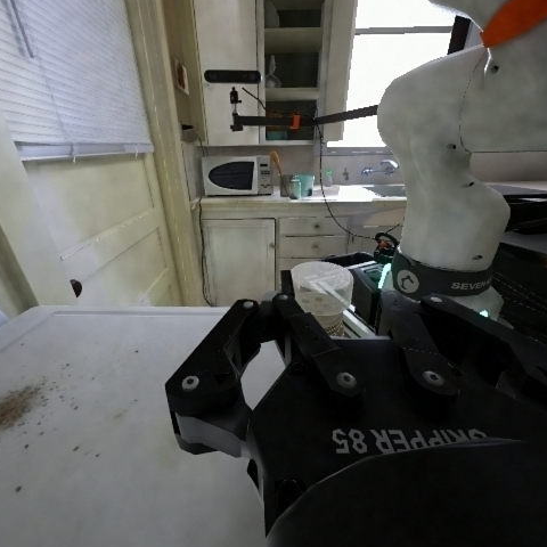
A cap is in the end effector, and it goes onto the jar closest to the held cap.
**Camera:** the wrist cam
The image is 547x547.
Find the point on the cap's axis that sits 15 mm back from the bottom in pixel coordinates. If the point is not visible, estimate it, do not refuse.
[320, 278]

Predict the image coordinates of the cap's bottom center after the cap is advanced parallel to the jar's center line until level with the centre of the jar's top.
[318, 306]

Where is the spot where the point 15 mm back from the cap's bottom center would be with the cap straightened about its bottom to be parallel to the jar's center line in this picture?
[320, 278]

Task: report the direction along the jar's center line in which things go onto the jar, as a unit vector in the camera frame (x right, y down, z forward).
[0.03, 0.92, 0.39]

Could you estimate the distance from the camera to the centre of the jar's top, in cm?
18.0 cm

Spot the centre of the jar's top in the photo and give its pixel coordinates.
[315, 305]

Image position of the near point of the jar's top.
[314, 323]

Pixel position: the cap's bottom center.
[319, 296]

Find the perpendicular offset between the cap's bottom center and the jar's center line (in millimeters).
2.3 mm
